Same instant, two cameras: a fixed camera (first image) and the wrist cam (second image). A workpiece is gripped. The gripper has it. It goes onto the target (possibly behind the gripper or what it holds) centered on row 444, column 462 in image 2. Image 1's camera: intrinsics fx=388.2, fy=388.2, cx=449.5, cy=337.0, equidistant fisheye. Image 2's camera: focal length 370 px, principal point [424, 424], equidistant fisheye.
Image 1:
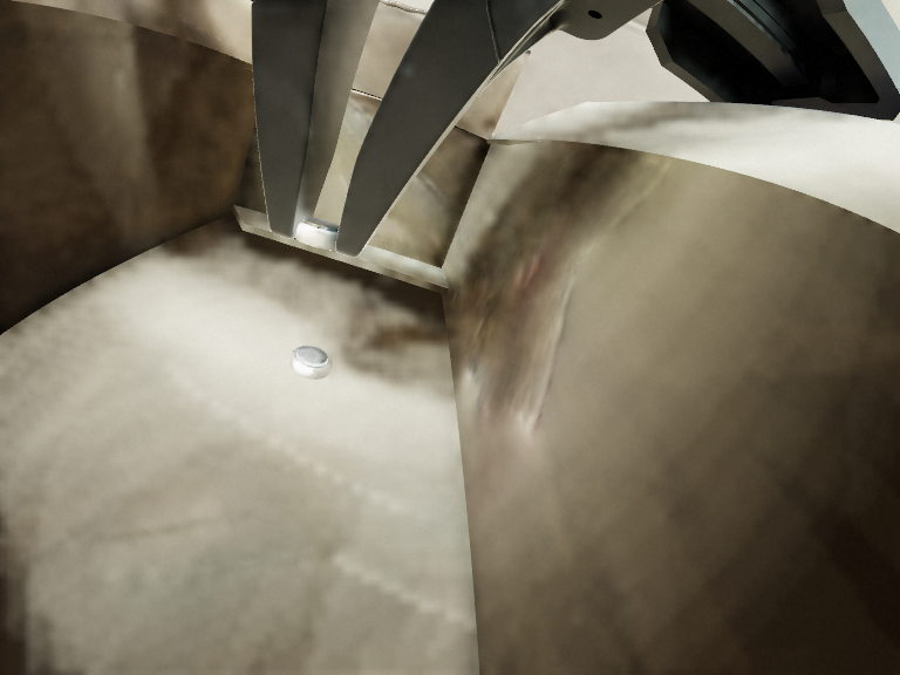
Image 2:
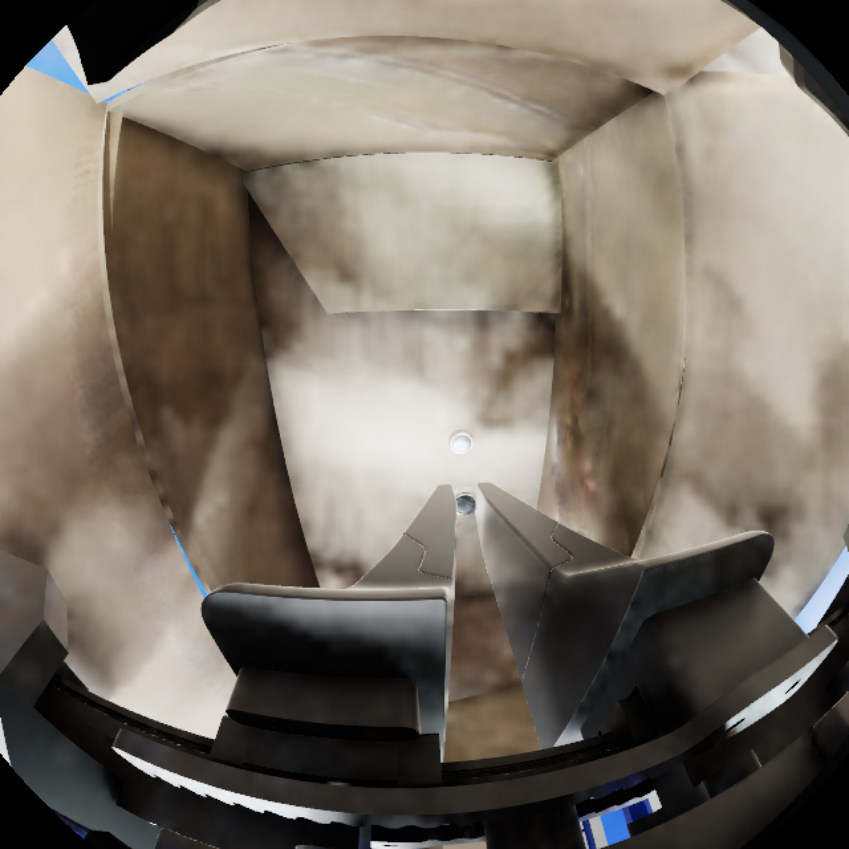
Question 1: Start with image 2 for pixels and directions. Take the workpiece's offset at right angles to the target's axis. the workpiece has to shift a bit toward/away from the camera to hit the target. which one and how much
toward, 4.7 mm
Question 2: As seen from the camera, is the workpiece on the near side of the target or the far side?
far
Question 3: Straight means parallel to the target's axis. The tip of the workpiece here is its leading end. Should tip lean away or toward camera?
toward
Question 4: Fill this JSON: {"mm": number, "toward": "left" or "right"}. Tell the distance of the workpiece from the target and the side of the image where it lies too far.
{"mm": 4.1, "toward": "left"}
